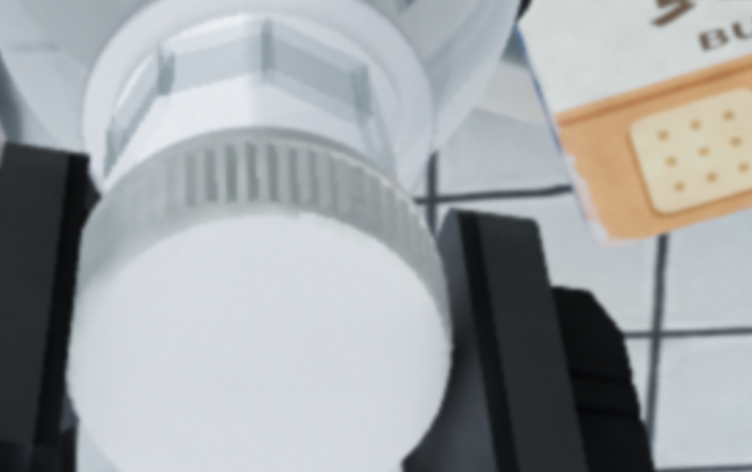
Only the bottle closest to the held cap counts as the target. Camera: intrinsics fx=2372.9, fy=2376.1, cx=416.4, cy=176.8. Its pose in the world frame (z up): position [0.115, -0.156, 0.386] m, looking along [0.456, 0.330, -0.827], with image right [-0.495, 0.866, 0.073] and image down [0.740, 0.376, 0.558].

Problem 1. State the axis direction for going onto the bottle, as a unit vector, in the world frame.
[0.00, 0.00, -1.00]
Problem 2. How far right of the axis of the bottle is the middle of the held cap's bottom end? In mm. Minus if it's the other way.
0
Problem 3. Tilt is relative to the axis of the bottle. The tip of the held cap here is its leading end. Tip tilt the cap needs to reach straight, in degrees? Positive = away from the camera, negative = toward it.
-4°
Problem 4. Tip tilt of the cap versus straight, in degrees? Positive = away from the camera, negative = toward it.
+4°
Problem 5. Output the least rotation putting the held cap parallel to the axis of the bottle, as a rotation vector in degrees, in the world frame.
[-1, 3, 0]
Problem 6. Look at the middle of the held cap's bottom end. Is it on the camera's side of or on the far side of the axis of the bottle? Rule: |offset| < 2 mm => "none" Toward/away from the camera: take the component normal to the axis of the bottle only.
none
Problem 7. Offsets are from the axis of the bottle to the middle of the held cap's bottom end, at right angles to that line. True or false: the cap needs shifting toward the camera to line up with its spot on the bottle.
True
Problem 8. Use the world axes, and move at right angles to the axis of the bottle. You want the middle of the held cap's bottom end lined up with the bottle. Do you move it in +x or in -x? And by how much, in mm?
-x, 1 mm
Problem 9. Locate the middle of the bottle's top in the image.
[251, 197]
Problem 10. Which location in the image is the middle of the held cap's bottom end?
[255, 284]
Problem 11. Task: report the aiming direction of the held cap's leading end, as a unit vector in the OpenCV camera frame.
[-0.09, -0.51, 0.86]
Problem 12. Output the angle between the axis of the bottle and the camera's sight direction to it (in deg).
34 deg
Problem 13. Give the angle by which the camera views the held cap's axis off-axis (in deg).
33 deg
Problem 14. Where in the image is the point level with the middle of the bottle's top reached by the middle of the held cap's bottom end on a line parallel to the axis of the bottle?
[253, 212]
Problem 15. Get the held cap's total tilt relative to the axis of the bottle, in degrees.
4 deg
